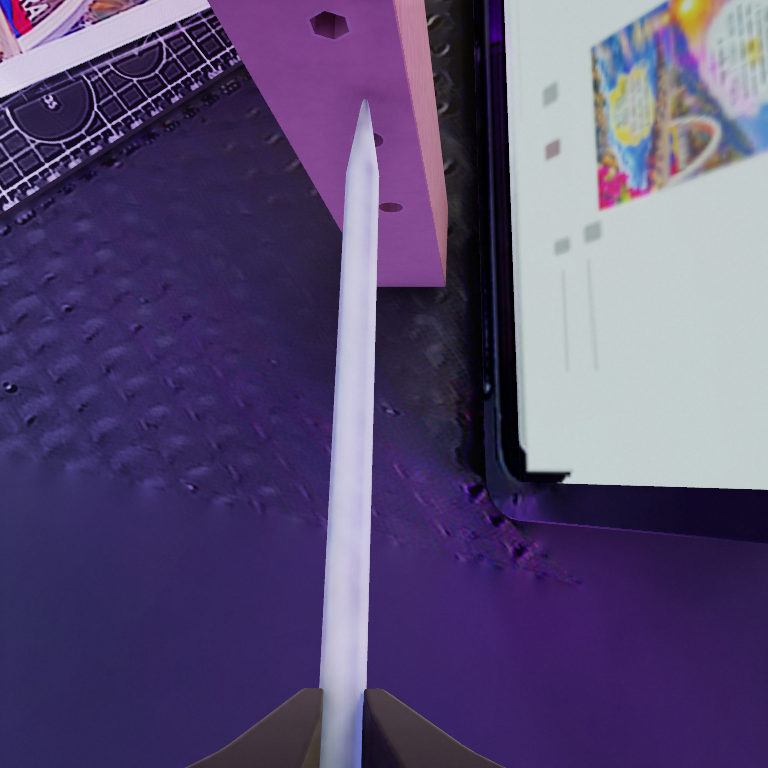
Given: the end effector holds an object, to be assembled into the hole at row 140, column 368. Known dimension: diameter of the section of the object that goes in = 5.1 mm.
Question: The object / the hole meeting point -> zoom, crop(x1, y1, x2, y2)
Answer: crop(260, 0, 550, 290)
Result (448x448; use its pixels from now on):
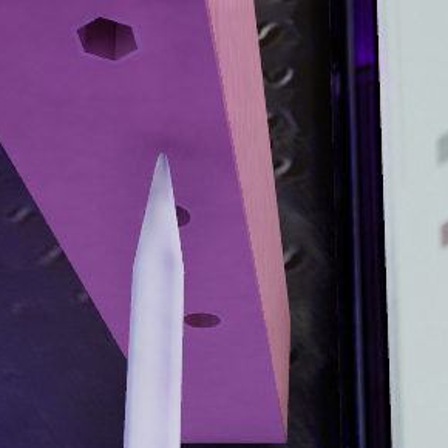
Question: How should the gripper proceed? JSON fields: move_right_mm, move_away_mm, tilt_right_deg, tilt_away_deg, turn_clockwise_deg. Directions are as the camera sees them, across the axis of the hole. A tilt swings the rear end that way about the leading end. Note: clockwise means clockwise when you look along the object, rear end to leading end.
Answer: {"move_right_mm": 1.0, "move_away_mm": 18.8, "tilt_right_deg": -1, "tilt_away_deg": 15, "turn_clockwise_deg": 0}
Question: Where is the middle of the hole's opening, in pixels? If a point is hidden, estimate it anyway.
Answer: [166, 216]
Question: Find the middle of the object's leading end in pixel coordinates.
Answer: [162, 155]
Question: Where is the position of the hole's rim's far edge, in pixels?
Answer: [166, 228]
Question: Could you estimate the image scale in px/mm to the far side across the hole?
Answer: 3.4
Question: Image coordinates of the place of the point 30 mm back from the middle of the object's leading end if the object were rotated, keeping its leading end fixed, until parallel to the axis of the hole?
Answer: [151, 380]
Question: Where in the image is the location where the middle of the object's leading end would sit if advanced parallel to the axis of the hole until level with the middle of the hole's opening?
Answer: [163, 142]
